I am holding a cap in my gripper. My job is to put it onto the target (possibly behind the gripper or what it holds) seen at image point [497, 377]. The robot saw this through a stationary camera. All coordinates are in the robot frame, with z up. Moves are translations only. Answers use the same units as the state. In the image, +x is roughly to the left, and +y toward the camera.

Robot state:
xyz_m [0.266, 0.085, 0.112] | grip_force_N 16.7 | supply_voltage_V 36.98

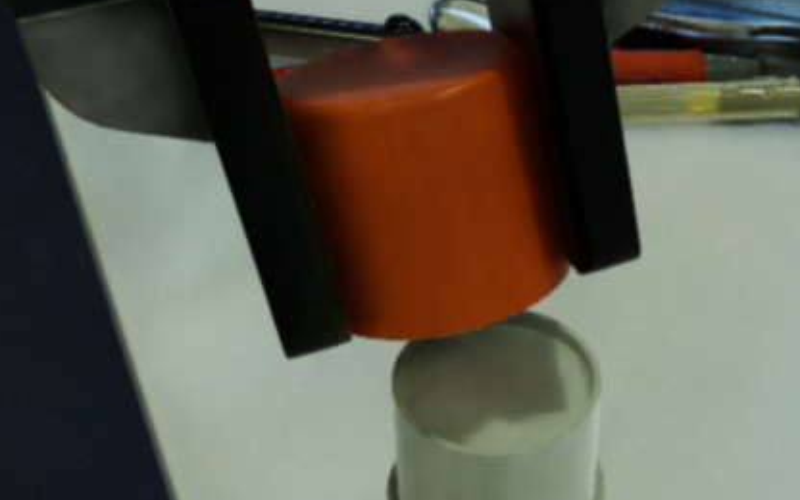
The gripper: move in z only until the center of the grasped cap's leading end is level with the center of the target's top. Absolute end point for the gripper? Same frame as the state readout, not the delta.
[0.266, 0.085, 0.101]
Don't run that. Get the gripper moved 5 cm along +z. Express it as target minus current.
[0.000, 0.000, 0.050]
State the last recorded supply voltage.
36.98 V
